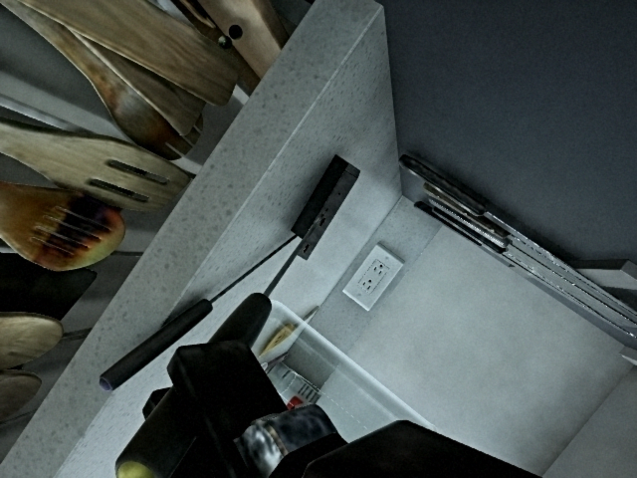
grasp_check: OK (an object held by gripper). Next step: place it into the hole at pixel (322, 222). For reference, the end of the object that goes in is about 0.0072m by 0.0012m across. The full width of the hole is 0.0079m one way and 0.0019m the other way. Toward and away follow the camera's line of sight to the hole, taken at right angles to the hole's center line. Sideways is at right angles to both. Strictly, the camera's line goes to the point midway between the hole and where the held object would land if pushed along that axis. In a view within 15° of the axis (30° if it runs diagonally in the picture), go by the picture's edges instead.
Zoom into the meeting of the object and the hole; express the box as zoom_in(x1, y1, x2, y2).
zoom_in(260, 170, 360, 270)
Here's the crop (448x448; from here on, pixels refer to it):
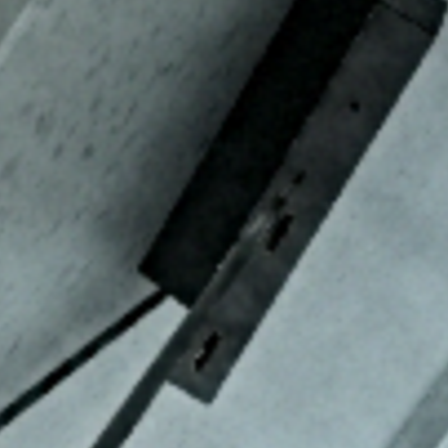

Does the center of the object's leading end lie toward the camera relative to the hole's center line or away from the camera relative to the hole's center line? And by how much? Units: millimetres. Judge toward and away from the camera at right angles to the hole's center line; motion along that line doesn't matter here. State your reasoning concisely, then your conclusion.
Leading end at [289, 185], hole at [279, 232]
Gap along the axis ≈ 6.5 mm
Pushed straight in, it lands at [294, 175]
Its miss has a component of 57.5 px toward the camera
Scale that way ≈ 5.78 px/mm
Offset = 57.5 / 5.78 = 9.9 mm
=> Toward, 9.9 mm

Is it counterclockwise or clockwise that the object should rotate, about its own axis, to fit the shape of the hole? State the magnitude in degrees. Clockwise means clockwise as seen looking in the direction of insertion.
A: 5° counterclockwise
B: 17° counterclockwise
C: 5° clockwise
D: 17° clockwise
B

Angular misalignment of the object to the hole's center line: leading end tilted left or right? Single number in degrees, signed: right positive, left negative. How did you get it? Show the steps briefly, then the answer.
Leading end at [289, 185]
50 mm back along its center line: [228, 272]
If it were straight, that would be at [238, 277]
The difference has a component of 10.9 px left
At about 7.33 px/mm, that's 10.9 / 7.33 = 1.5 mm
Its rear end leans asin(1.5 / 50) = 2° that way, so its leading end points right
=> 2
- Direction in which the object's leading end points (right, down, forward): [0.18, -0.30, 0.94]
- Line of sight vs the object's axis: 17°
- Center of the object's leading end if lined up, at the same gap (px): [273, 243]
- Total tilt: 2°
